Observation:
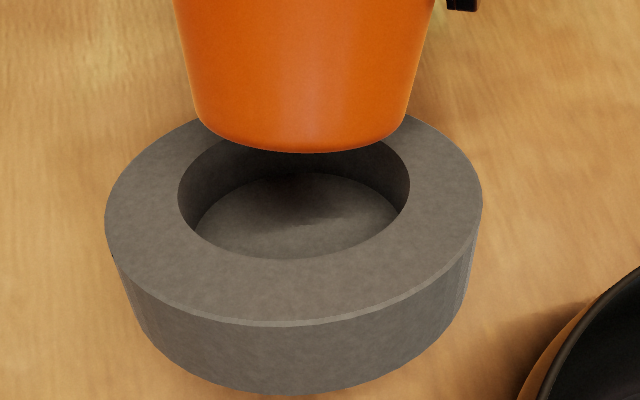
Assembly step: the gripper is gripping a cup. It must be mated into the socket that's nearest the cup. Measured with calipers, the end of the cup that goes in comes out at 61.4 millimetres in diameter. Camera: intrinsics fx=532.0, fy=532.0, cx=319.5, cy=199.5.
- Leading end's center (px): (300, 118)
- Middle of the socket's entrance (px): (293, 179)
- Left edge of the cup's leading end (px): (202, 116)
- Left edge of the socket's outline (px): (178, 187)
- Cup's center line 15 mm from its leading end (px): (301, 64)
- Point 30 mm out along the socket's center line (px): (285, 81)
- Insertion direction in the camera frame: [0.04, 0.79, 0.61]
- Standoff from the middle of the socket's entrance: 15.4 mm
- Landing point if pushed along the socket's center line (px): (303, 164)
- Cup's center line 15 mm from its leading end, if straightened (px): (297, 67)
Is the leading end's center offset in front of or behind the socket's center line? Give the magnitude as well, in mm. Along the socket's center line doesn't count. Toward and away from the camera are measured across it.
7.1 mm behind
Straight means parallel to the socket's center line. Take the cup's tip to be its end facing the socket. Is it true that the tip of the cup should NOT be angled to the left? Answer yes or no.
yes
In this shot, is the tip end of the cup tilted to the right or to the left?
It's tilted to the left.
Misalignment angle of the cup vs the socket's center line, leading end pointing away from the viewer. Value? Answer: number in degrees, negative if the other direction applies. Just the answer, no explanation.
-9
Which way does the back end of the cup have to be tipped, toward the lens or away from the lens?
Toward the lens
